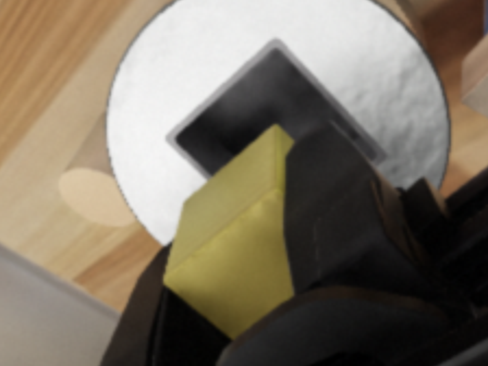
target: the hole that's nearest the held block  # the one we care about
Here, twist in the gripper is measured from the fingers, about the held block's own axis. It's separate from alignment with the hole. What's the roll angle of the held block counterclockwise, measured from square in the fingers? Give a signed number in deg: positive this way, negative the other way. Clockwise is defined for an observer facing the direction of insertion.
-1
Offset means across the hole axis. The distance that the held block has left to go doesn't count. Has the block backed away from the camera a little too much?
Yes
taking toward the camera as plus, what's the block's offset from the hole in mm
-13 mm
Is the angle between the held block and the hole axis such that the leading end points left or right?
left
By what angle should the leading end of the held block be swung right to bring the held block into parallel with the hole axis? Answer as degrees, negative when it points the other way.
3
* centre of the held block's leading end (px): (275,206)
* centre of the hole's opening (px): (275,147)
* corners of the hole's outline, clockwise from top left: (172,138), (276,45), (379,155), (274,237)
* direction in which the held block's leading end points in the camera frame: [0.00, -0.41, 0.91]
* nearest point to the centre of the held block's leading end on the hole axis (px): (274,152)
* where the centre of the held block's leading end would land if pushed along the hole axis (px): (275,201)
